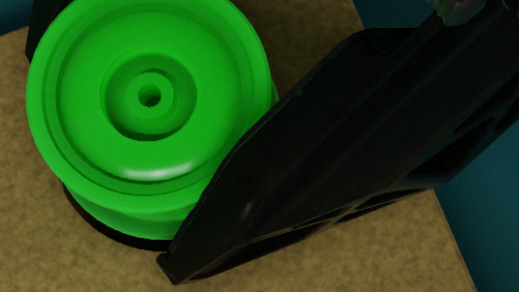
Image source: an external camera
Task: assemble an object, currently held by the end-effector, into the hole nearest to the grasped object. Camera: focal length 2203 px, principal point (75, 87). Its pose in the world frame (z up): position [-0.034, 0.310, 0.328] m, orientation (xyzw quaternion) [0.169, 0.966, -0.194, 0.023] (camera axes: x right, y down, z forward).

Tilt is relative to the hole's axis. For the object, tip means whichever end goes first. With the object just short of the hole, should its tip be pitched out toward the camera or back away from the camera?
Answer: Out toward the camera
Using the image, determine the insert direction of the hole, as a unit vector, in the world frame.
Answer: [0.00, 0.00, -1.00]
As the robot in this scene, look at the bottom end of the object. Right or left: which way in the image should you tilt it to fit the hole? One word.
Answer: left
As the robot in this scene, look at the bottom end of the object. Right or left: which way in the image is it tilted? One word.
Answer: right
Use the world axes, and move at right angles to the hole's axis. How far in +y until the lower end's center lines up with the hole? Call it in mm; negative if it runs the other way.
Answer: -0.5
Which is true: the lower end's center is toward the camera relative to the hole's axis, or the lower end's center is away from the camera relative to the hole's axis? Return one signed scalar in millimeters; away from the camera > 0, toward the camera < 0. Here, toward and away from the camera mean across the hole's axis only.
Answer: -0.5
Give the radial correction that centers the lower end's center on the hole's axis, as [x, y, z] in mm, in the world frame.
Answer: [0.0, -0.5, 0.0]
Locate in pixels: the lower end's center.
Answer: (165, 125)
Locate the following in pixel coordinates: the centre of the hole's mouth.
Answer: (167, 140)
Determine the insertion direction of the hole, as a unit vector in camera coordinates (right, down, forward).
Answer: [0.11, 0.37, 0.92]
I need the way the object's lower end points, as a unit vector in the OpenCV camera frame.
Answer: [0.16, 0.25, 0.95]
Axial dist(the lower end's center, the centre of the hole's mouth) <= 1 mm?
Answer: no
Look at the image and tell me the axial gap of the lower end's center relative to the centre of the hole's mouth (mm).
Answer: 7.5 mm
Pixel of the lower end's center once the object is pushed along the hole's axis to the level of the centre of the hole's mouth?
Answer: (169, 143)
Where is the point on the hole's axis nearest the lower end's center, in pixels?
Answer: (164, 123)
